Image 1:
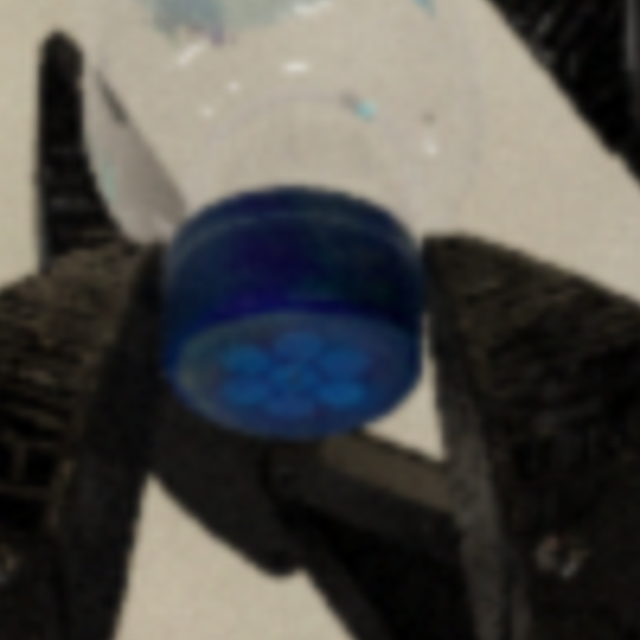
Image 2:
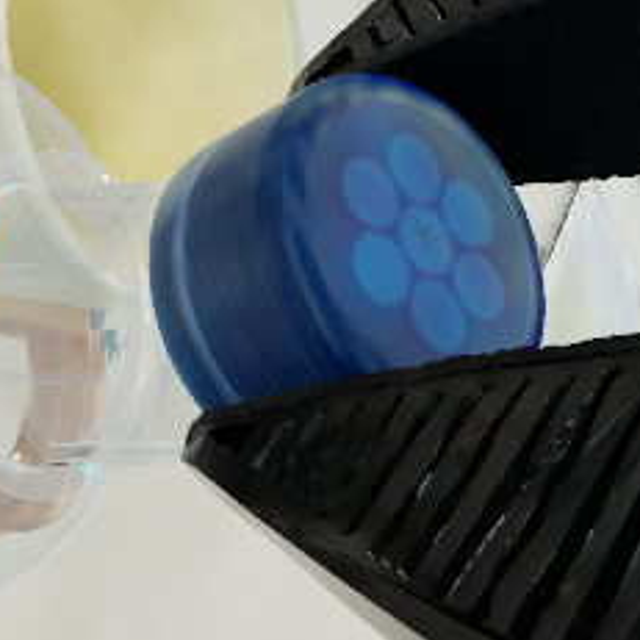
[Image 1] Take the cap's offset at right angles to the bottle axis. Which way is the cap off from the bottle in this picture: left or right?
left
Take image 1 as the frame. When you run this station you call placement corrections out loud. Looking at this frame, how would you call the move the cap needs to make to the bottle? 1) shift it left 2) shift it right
2
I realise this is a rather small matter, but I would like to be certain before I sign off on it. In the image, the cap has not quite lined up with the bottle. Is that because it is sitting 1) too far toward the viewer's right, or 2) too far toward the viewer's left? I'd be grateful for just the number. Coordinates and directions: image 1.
2
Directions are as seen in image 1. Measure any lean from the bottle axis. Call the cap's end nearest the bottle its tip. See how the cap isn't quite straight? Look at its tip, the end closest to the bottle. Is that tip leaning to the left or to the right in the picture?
Right
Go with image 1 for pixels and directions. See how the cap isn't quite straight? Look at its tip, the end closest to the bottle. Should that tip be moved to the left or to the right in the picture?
Left
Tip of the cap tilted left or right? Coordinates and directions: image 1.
Right
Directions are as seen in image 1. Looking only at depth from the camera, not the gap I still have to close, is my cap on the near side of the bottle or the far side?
It's on the near side.
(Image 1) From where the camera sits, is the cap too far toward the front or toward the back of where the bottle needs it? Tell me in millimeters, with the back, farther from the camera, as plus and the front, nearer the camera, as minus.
-3.8 mm
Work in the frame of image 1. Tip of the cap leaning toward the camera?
Yes
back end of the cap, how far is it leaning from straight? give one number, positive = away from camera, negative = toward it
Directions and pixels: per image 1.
+19°
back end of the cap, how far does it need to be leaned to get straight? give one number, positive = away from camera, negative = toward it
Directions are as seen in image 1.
-19°
